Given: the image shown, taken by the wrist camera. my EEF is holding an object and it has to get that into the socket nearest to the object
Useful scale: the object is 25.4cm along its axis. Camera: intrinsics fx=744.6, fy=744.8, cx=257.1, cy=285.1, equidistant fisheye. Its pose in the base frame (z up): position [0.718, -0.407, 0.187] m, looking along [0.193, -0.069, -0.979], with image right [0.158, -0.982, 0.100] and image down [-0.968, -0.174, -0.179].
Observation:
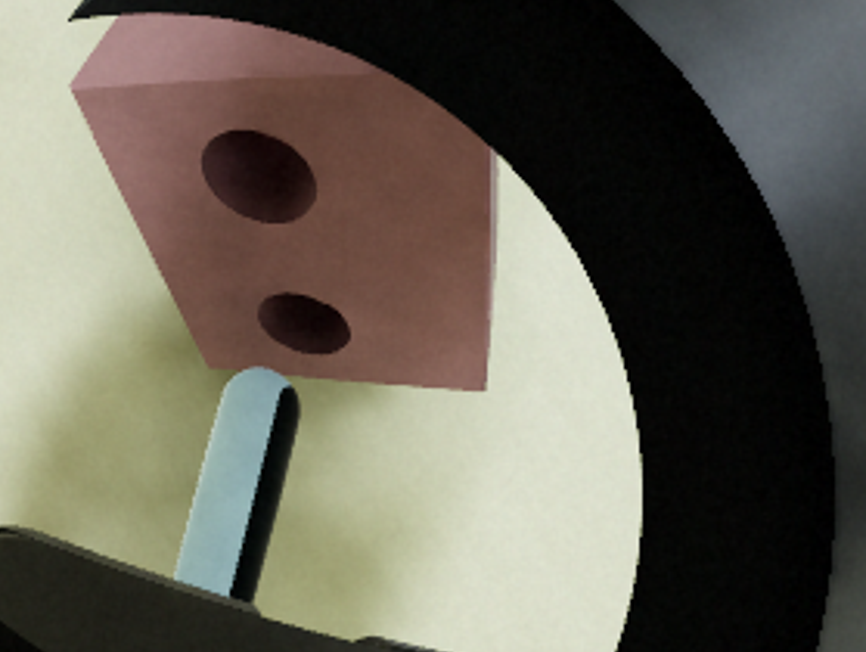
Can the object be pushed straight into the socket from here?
Not yet. Swing the object's back end 9° further from the camera, pivoting on its leading end. Shift the object 3.5 mm to the right and 7.5 mm nearer to the camera. Then push it straight in.
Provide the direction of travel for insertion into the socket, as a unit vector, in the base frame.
[0.90, -0.15, -0.40]
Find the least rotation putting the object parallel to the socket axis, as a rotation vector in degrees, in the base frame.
[-1, -9, 0]
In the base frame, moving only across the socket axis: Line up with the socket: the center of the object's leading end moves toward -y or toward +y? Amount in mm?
-y, 3.1 mm
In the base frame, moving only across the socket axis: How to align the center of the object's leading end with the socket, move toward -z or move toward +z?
+z
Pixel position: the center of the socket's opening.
[303, 325]
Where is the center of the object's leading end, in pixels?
[268, 378]
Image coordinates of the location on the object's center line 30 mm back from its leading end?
[225, 530]
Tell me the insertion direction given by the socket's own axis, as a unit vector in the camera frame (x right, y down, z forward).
[0.25, -0.78, 0.58]
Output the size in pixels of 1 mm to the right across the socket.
5.9
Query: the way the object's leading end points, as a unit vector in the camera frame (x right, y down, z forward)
[0.22, -0.68, 0.69]
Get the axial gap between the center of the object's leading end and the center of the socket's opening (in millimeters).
7.6 mm
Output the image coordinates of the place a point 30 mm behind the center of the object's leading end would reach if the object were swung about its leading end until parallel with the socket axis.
[221, 539]
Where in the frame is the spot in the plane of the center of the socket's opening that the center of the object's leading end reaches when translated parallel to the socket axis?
[278, 342]
